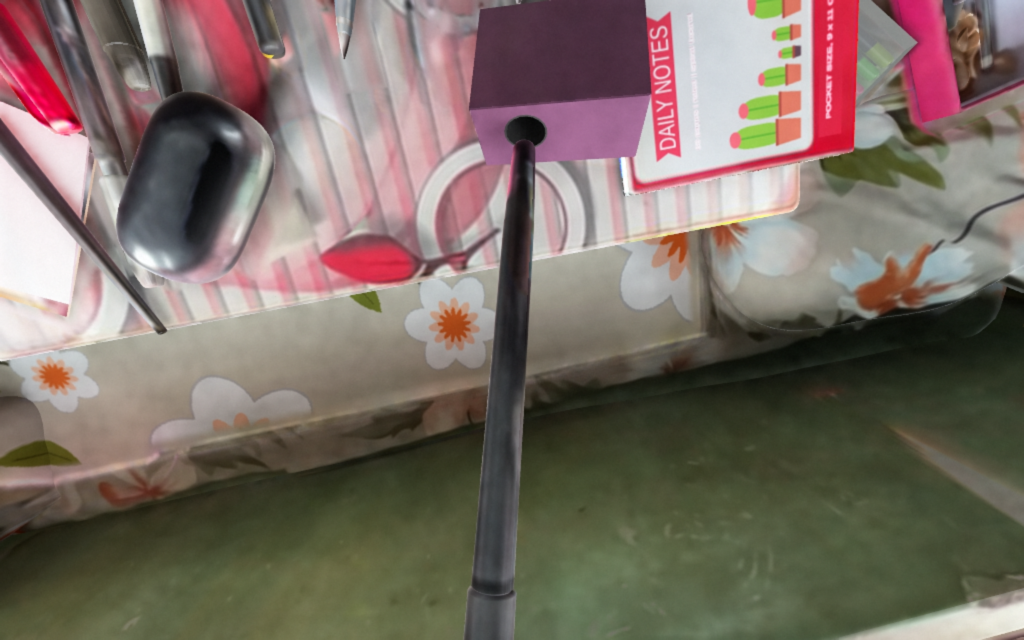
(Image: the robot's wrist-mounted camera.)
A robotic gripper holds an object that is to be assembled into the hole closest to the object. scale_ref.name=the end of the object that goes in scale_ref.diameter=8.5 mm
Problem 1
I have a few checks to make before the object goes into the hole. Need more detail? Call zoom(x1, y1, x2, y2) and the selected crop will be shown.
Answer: zoom(420, 30, 610, 220)
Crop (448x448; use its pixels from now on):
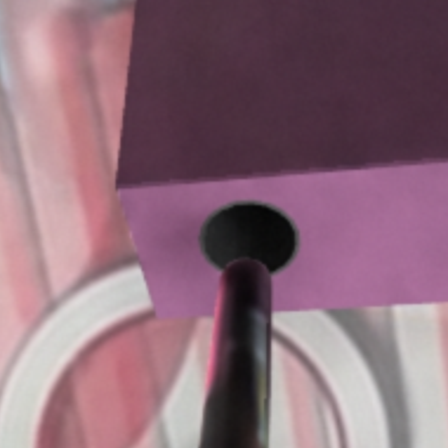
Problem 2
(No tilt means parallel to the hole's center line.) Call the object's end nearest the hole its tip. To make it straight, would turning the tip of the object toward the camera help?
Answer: Yes
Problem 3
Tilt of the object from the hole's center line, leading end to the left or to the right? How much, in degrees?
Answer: Right, 0.8 deg
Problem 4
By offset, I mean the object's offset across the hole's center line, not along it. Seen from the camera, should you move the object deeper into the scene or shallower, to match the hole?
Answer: Deeper
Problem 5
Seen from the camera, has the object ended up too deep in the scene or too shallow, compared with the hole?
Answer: Too shallow
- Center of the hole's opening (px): (249, 242)
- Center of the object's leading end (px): (246, 274)
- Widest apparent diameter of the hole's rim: 93 px
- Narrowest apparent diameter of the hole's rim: 73 px
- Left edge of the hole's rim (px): (202, 239)
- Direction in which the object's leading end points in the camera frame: [0.07, -0.94, 0.33]
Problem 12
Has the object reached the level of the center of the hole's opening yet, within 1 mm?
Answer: No
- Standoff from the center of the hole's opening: 8.3 mm
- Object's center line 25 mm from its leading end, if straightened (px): (237, 433)
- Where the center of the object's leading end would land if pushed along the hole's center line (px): (249, 225)
